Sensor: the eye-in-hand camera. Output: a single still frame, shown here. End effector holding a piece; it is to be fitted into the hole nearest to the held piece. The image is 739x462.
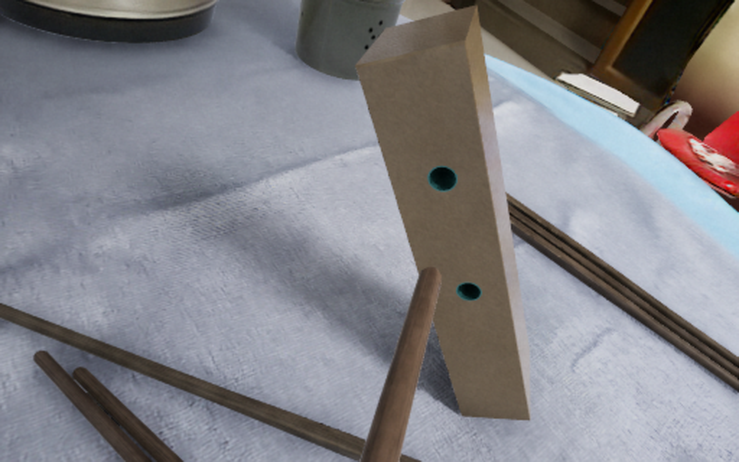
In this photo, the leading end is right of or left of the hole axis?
right
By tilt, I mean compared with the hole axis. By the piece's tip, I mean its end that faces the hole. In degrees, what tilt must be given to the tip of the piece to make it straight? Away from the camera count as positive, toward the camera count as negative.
-3°
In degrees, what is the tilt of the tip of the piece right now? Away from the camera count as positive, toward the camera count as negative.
+3°
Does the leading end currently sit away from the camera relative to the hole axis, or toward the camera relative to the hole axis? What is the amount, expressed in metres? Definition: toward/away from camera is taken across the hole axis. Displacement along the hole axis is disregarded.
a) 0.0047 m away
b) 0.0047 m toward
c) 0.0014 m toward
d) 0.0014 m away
c
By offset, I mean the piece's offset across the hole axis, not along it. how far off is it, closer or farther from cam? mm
closer, 1.4 mm
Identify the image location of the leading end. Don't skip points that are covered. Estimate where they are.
x=431, y=272
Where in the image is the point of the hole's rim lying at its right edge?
x=455, y=181
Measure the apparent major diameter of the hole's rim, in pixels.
27
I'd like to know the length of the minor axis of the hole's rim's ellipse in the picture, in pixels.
23
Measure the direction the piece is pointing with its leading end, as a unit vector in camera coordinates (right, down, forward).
[0.28, -0.55, 0.79]
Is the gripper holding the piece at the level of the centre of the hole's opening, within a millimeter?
no
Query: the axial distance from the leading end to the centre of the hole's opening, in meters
0.0374
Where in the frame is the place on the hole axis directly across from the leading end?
x=417, y=274
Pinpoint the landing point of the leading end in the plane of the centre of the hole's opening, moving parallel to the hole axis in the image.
x=453, y=176
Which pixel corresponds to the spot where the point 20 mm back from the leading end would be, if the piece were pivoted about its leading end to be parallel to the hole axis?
x=413, y=352
